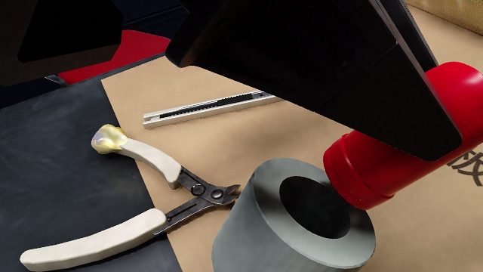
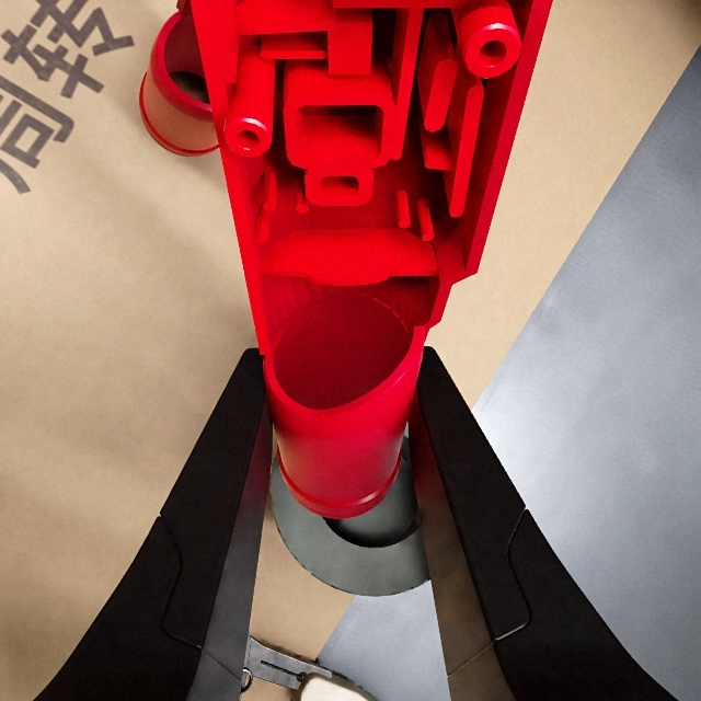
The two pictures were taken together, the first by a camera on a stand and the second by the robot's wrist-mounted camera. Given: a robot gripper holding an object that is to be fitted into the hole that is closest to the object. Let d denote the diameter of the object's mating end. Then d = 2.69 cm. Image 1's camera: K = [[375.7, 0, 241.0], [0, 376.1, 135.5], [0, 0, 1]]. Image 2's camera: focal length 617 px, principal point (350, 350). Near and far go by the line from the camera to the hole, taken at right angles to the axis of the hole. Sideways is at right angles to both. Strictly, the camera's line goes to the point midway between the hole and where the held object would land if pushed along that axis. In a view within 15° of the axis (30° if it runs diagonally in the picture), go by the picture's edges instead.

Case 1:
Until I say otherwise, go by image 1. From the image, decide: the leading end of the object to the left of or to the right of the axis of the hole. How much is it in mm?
right, 3 mm
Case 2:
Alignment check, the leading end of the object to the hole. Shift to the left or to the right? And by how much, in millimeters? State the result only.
left, 3 mm
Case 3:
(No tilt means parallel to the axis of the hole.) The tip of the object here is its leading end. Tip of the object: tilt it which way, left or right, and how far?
15° to the right
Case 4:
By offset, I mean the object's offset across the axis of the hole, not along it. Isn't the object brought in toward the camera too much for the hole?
No
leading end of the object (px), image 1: (348, 178)
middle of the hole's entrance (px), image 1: (315, 205)
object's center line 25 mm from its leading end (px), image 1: (405, 139)
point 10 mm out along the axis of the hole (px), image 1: (329, 186)
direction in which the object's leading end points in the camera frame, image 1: [-0.58, 0.57, 0.57]
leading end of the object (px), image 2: (339, 463)
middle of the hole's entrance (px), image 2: (373, 485)
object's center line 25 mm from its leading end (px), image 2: (340, 414)
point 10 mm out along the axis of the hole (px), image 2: (375, 481)
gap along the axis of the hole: 12 mm
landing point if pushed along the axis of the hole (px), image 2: (339, 469)
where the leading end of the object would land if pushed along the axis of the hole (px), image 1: (330, 201)
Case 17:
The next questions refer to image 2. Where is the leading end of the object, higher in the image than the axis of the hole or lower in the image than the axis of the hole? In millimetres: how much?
higher, 4 mm
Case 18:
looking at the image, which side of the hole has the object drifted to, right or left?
left
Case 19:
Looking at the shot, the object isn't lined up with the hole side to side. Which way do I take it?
Right
